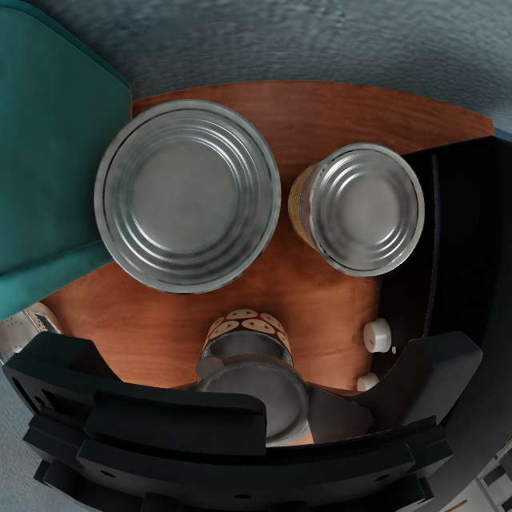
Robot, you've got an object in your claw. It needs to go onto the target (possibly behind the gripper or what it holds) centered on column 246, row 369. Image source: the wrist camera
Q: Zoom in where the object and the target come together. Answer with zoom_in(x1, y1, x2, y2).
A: zoom_in(150, 290, 330, 470)
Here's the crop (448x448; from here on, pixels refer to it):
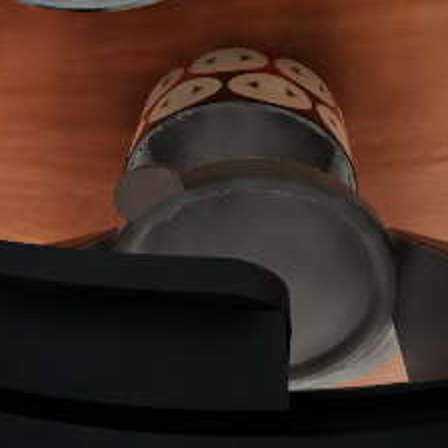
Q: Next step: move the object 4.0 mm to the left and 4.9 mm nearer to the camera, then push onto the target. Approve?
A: Not yet. Tilt the object's rear end 9° further from the camera, pivoting on its leading end. Then make that move, and push it straight on.
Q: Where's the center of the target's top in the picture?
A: [239, 199]
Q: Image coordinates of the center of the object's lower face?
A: [253, 275]
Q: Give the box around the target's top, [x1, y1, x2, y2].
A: [122, 99, 358, 277]
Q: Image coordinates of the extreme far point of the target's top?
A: [237, 278]
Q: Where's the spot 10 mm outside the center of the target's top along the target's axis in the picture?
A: [238, 222]
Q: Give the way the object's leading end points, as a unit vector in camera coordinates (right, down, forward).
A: [0.00, -0.06, 1.00]
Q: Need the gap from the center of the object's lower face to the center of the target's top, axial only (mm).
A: 24.4
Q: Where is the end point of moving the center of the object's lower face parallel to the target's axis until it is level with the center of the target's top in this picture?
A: [254, 212]
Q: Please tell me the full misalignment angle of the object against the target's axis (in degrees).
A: 9
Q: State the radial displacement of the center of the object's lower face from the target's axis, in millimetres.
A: 6.3
